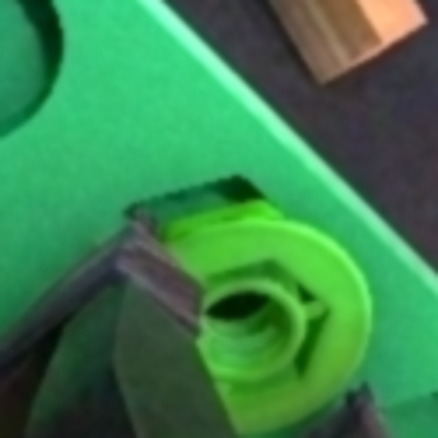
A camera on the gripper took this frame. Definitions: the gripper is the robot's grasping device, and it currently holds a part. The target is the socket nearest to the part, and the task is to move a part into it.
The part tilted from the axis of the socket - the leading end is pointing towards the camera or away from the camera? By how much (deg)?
Towards, 7 deg

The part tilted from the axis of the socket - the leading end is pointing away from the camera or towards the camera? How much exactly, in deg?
Towards, 7 deg
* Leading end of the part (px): (231,281)
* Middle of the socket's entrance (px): (206,278)
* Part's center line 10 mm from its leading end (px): (241,323)
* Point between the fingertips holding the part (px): (239,317)
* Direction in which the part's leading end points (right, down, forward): [-0.17, -0.40, 0.90]
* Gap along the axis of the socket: 2.1 mm
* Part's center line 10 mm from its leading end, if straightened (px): (240,315)
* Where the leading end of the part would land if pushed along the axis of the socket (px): (230,275)
